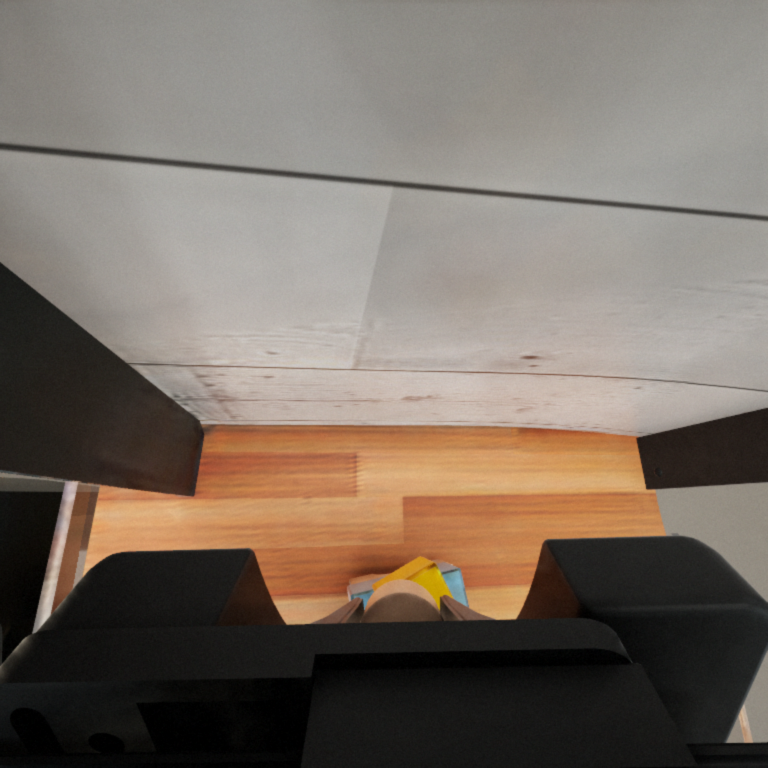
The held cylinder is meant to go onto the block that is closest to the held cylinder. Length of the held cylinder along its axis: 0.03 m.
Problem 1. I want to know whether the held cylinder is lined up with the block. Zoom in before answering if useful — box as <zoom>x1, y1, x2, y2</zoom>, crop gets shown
<zoom>280, 490, 530, 740</zoom>
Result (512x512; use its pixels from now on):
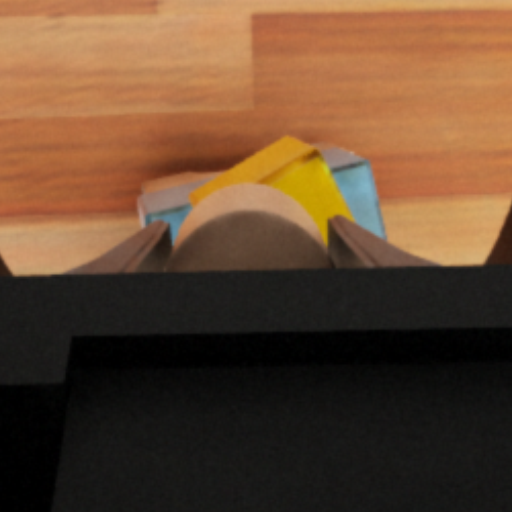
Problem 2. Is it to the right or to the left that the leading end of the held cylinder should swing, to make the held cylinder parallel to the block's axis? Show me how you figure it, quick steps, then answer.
Leading end at (249, 269)
10 mm back along its center line: (249, 282)
If it were straight, that would be at (260, 283)
The difference has a component of 10.9 px to the left
At about 5.68 px/mm, that's 10.9 / 5.68 = 1.9 mm
Its tail end leans asin(1.9 / 10) = 11° that way, so its leading end points to the right
Final answer: left
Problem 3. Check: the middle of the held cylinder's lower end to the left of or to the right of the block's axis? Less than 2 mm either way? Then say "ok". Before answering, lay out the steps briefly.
Leading end at (249, 269), block at (293, 245)
Gap along the axis ≈ 29.1 mm
Pushed straight on, it lands at (223, 235)
Its miss has a component of 69.8 px to the left
Scale that way ≈ 4.51 px/mm
Offset = 69.8 / 4.51 = 15.5 mm
Final answer: left
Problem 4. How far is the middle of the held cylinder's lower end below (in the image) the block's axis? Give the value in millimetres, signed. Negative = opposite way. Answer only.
-2.5
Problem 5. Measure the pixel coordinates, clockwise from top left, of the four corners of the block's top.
(202, 217), (319, 146), (382, 272), (265, 351)
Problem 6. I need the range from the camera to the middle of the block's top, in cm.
21.1 cm
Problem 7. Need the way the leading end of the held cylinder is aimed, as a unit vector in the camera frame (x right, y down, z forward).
[0.04, 0.31, 0.95]
